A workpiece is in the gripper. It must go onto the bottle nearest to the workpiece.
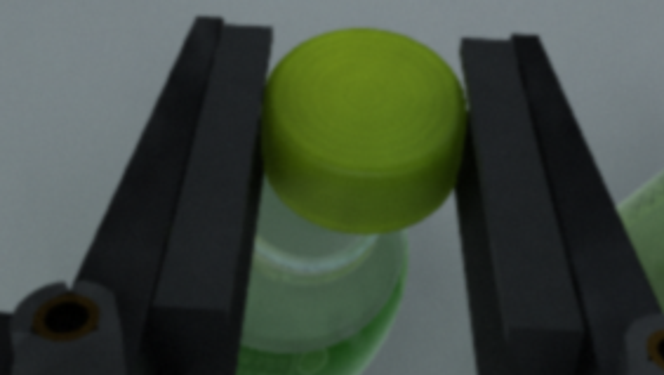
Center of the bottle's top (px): (323, 160)
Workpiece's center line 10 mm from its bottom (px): (364, 108)
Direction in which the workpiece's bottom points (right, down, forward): [-0.03, 0.71, 0.70]
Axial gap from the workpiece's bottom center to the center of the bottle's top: 14.3 mm
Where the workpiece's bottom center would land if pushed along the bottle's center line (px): (335, 187)
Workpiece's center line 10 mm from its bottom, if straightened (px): (381, 123)
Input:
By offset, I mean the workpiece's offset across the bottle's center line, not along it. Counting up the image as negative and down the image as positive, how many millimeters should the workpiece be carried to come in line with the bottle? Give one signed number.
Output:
-4.6 mm
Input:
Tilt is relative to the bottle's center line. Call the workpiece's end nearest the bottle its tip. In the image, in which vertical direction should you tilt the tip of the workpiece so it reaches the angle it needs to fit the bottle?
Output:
Up
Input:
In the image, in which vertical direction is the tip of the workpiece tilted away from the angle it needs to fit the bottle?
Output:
Down
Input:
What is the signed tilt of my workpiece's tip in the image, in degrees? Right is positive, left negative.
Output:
13°
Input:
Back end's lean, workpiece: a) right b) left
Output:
b
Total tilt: 20°
